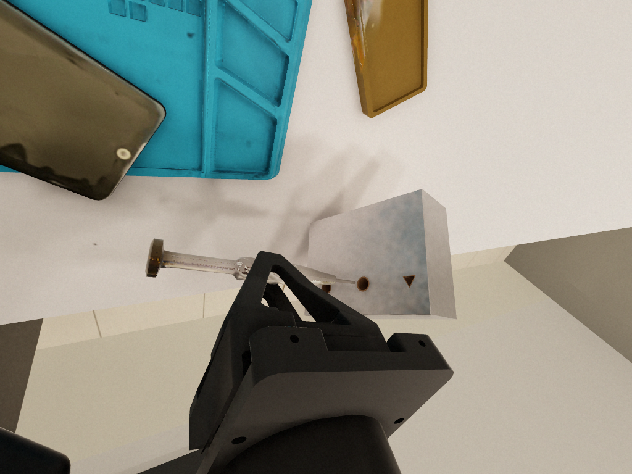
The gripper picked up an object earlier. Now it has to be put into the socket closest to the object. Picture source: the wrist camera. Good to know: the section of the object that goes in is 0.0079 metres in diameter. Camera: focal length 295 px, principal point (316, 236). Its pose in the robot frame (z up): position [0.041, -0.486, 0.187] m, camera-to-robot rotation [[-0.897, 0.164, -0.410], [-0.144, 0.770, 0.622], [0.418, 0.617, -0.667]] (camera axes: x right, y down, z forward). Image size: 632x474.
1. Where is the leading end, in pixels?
(354, 282)
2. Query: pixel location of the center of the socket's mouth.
(363, 284)
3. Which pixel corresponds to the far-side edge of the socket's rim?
(358, 282)
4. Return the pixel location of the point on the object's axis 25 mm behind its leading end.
(324, 279)
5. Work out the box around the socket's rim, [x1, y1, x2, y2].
[358, 278, 368, 290]
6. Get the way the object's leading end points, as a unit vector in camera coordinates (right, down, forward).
[0.86, 0.17, 0.49]
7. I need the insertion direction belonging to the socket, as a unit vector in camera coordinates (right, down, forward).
[0.69, 0.26, 0.67]
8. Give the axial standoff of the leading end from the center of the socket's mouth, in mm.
5
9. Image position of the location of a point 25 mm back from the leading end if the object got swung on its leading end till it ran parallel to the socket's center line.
(331, 276)
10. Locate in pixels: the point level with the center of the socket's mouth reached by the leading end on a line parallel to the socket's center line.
(359, 283)
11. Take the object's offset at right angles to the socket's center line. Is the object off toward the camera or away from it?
away
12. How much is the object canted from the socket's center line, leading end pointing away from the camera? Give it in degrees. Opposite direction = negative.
-14
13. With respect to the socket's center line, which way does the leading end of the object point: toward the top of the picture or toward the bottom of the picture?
Up
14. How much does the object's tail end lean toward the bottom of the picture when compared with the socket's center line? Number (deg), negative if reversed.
+6
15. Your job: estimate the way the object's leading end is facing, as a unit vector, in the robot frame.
[-0.94, 0.31, 0.14]
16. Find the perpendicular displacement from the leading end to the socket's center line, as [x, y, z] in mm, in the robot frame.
[-1.2, -2.0, 2.7]
